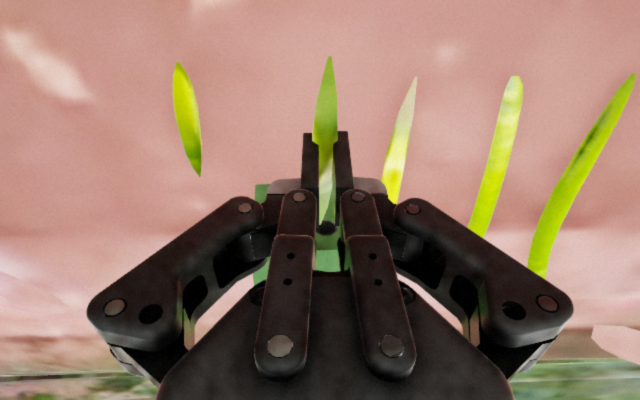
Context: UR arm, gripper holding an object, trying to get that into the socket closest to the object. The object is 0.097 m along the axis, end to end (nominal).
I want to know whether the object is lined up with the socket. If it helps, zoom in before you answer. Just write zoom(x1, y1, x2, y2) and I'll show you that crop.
zoom(270, 160, 370, 260)
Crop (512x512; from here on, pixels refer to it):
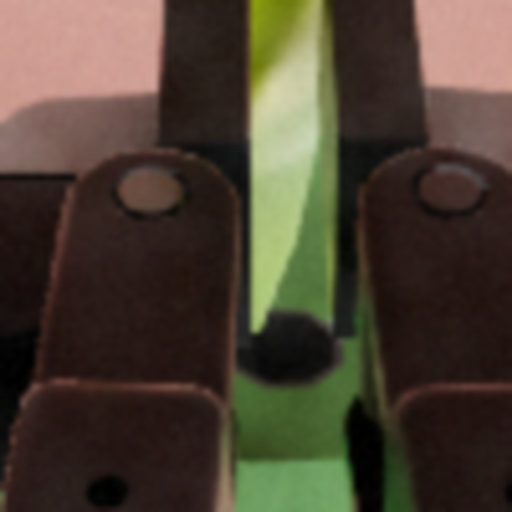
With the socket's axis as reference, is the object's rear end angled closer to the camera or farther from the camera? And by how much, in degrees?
closer, 13°
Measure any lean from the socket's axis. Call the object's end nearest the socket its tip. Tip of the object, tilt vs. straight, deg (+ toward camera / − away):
-13°
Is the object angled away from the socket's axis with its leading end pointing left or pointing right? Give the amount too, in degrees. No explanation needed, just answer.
left, 1°
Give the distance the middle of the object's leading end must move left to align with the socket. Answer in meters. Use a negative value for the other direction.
-0.0030
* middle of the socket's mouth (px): (282, 347)
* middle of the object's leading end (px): (253, 330)
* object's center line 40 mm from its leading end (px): (269, 59)
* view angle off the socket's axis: 49°
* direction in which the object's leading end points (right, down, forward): [-0.03, 0.65, 0.76]
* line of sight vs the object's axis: 37°
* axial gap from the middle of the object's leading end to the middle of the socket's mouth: 0.0019 m
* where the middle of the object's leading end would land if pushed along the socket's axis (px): (253, 344)
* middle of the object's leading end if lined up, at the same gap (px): (282, 333)
